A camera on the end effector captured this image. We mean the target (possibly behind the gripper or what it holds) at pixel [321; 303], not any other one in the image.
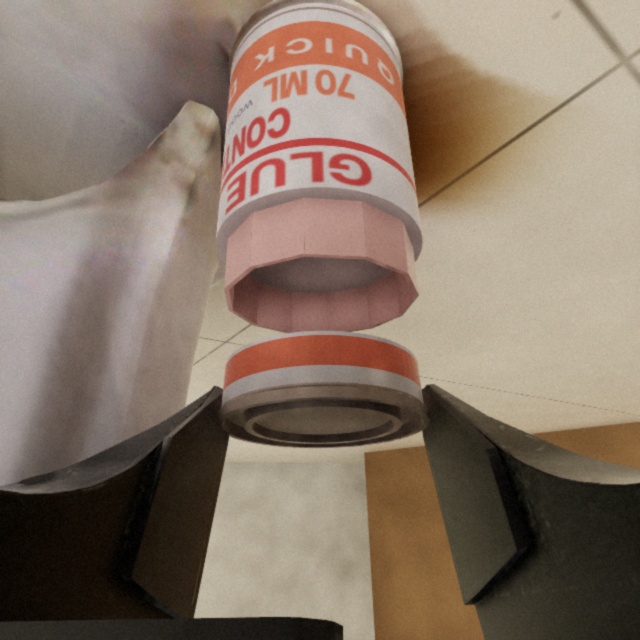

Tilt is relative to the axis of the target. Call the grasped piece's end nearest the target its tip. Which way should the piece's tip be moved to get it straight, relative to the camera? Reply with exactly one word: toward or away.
toward
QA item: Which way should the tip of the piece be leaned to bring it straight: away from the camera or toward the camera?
The tip should be leaned 6° toward the camera.
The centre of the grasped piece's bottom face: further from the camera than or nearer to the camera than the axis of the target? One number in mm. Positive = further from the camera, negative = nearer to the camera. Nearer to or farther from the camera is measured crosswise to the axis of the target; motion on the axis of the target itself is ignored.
23.9
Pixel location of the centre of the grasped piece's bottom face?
(322, 372)
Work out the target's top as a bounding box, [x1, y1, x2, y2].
[224, 254, 417, 335]
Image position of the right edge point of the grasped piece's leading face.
(417, 370)
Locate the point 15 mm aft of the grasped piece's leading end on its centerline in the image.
(323, 413)
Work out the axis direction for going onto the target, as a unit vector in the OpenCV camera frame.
[-0.02, -0.93, 0.37]
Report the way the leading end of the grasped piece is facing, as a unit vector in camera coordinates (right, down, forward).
[-0.02, -0.88, 0.47]
